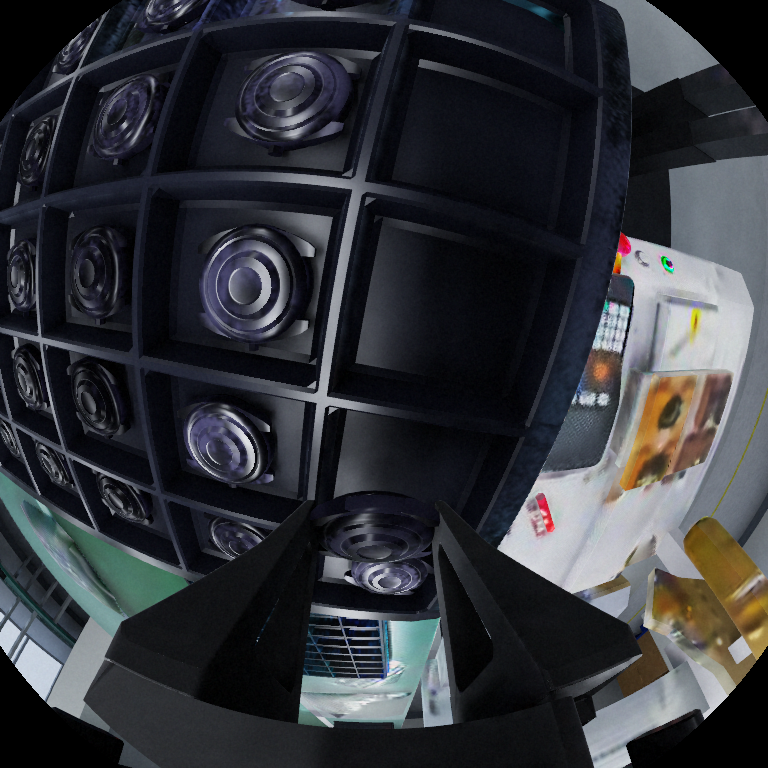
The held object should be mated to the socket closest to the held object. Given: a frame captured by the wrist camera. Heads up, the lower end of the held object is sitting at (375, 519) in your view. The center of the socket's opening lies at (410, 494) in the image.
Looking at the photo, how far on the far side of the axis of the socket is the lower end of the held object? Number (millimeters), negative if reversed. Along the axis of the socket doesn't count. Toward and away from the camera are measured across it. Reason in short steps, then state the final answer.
Leading end at (375, 519), socket at (410, 494)
Gap along the axis ≈ 9.4 mm
Pushed straight in, it lands at (375, 501)
Its miss has a component of 5.8 px farther from the camera
Scale that way ≈ 1.98 px/mm
Offset = 5.8 / 1.98 = 2.9 mm
Final answer: 2.9
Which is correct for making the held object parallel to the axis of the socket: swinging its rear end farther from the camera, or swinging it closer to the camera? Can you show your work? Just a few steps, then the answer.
If it were straight, the held object would be seen about 46° from end-on
It's seen about 61° from end-on
Its rear end leans 61 - 46 = 15° farther from the camera, so its leading end points closer to the camera
Final answer: closer
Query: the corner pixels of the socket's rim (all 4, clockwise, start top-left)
(326, 405), (524, 437), (468, 550), (312, 533)
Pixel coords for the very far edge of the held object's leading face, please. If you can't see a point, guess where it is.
(378, 543)
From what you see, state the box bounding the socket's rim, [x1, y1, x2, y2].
[312, 405, 524, 550]
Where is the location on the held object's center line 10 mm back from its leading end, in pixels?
(374, 545)
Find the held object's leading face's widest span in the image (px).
114
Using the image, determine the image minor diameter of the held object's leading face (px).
56
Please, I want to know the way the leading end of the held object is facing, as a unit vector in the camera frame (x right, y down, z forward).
[-0.01, -0.59, 0.80]
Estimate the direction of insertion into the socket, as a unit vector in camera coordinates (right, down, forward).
[-0.01, -0.37, 0.93]
